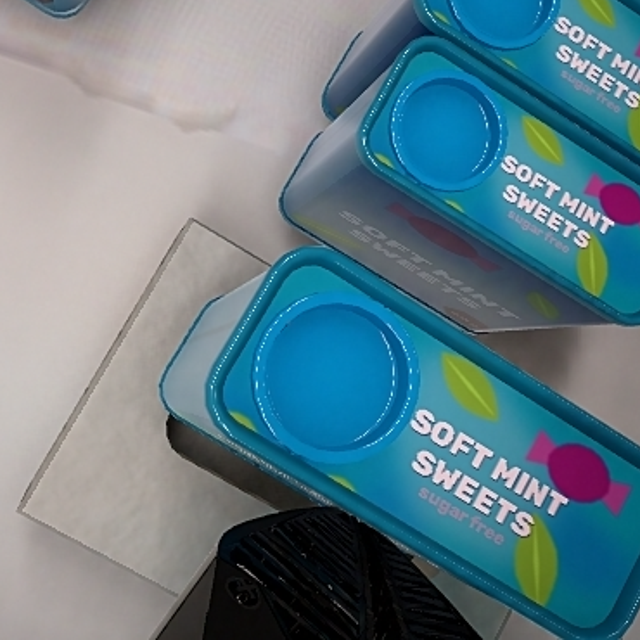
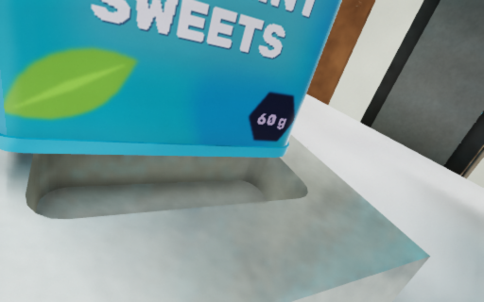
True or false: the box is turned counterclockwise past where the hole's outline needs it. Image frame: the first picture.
False

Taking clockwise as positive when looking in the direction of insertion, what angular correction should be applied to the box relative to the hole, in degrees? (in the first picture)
-2°

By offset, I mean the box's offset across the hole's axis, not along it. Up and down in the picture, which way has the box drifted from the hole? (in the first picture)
Up

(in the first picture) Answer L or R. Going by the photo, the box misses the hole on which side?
L

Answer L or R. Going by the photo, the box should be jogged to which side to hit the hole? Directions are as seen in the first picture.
R

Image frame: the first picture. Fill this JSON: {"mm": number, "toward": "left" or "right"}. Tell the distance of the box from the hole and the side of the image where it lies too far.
{"mm": 6.1, "toward": "left"}
